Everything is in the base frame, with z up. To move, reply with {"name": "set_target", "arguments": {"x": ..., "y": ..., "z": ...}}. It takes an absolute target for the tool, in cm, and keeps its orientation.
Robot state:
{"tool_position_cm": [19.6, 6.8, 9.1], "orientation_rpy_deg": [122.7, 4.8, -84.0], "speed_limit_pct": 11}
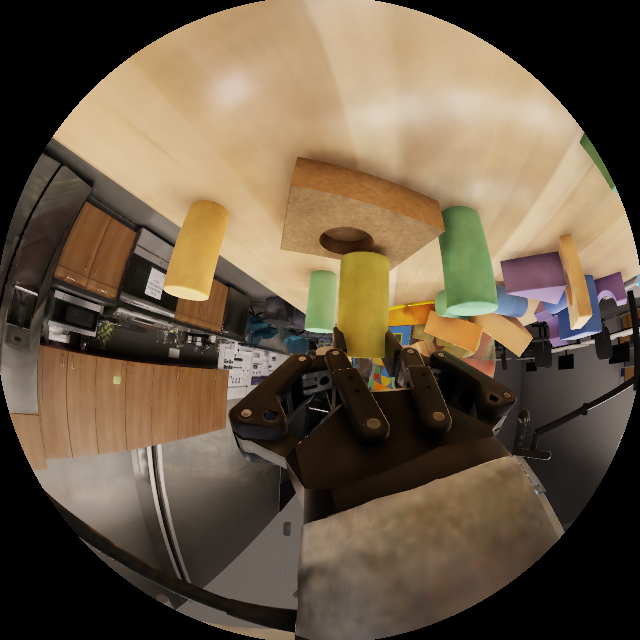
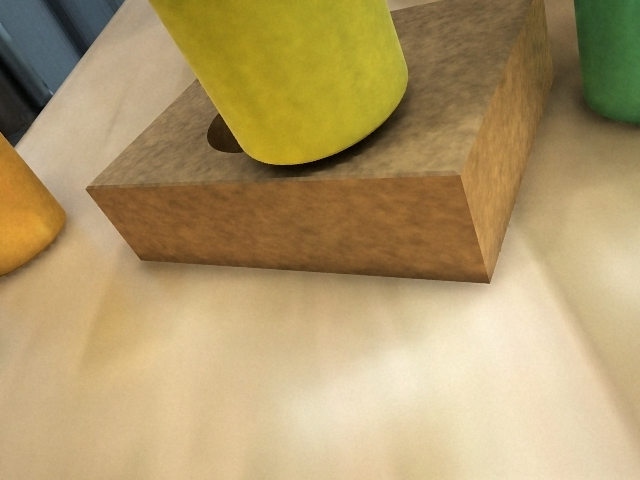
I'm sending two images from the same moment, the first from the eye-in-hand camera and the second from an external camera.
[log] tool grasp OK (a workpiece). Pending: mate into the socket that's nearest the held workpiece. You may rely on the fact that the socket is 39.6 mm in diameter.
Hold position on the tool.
{"name": "set_target", "arguments": {"x": 19.6, "y": 6.8, "z": 9.1}}
